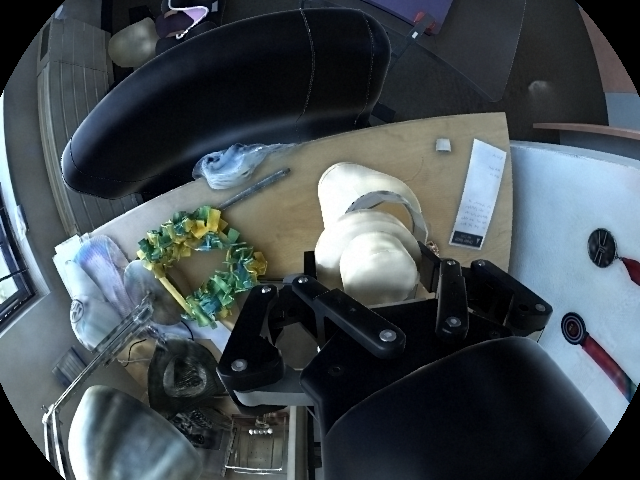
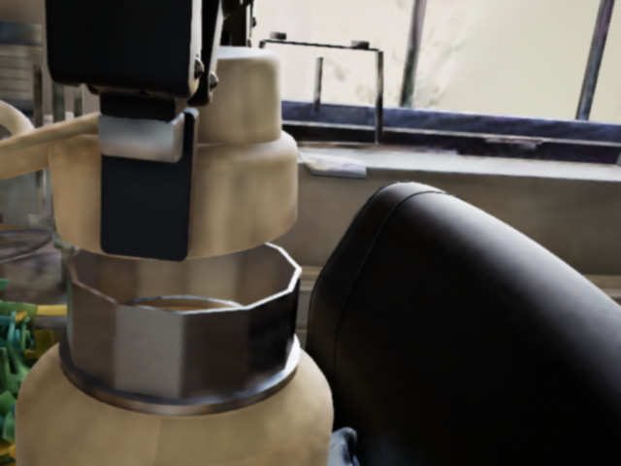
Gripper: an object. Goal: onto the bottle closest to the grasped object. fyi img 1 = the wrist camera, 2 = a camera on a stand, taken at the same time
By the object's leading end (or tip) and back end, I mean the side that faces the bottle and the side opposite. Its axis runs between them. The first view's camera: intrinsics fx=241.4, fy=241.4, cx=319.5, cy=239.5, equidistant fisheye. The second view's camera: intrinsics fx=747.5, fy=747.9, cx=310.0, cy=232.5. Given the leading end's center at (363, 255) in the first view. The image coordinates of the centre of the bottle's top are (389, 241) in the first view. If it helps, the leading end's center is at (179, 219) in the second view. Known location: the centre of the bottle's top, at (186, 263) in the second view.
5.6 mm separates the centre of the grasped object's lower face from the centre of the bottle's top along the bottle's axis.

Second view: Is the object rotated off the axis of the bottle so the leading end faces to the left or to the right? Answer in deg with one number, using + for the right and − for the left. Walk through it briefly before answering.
Leading end at (179, 219)
10 mm back along its center line: (178, 186)
If it were straight, that would be at (181, 186)
The difference has a component of 3.1 px to the left
At about 3.44 px/mm, that's 3.1 / 3.44 = 0.9 mm
Its back end leans asin(0.9 / 10) = 5° that way, so its leading end points to the right
=> +5
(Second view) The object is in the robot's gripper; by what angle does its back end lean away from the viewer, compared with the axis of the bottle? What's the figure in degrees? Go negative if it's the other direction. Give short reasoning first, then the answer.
Leading end at (179, 219)
10 mm back along its center line: (178, 186)
If it were straight, that would be at (181, 186)
The difference has a component of 0.1 px away from the viewer
At about 0.95 px/mm, that's 0.1 / 0.95 = 0.1 mm
Its back end leans asin(0.1 / 10) = 1° that way, so its leading end points toward the viewer
=> +1
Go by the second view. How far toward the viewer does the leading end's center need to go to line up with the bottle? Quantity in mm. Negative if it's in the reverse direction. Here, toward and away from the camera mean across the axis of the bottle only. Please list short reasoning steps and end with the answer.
The second view: leading end at (179, 219), bottle at (186, 263)
The first view: leading end at (363, 255), bottle at (389, 241)
Let g be the gap along the axis, d the offset away from the second view's camera, and s the offset to the right in the second view
s ≈ -2.5 mm
In the second view it looks 13.2 mm out along the axis: 0.93 g + 0.37 d = 13.2
In the first view it looks -20.1 mm across the axis (right is positive): -0.88 d + 0.47 s = -20.1
Solving: g = 5.6 mm, d = 21.5 mm
=> +21.5
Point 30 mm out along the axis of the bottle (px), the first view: (403, 259)
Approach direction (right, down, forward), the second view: [-0.10, 0.94, 0.32]
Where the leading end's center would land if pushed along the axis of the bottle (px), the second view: (178, 236)
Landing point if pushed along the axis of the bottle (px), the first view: (362, 251)
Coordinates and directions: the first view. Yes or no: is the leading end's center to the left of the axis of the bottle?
Yes
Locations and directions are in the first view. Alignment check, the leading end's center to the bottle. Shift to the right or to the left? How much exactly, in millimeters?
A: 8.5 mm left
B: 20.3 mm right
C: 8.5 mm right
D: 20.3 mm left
B
